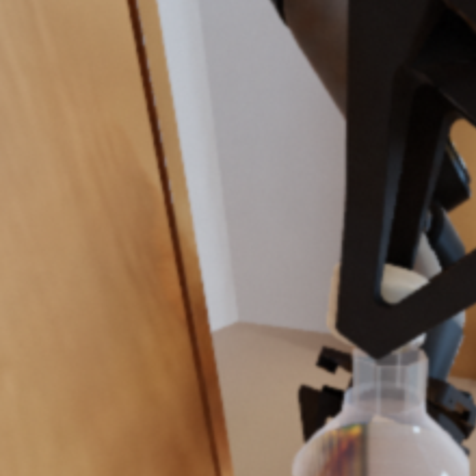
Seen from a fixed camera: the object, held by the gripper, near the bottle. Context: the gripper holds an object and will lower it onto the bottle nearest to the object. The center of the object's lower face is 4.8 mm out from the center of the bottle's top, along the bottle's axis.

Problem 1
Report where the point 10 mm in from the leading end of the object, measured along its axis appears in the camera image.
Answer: [380, 304]

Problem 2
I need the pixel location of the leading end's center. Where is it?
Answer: [375, 337]

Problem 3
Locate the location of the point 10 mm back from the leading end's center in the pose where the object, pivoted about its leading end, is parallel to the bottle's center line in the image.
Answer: [375, 303]

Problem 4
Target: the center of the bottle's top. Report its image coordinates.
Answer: [389, 354]

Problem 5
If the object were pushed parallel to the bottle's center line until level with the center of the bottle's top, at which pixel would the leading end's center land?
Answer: [375, 351]

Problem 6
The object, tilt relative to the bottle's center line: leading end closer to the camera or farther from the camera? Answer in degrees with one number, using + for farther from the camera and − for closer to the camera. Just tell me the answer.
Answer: 3.1

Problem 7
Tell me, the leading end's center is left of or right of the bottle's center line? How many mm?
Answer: 4.4 mm left

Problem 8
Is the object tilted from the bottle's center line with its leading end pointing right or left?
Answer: Left

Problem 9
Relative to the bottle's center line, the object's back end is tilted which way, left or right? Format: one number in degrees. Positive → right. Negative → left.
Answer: 7.6

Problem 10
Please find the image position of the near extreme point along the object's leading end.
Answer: [374, 353]
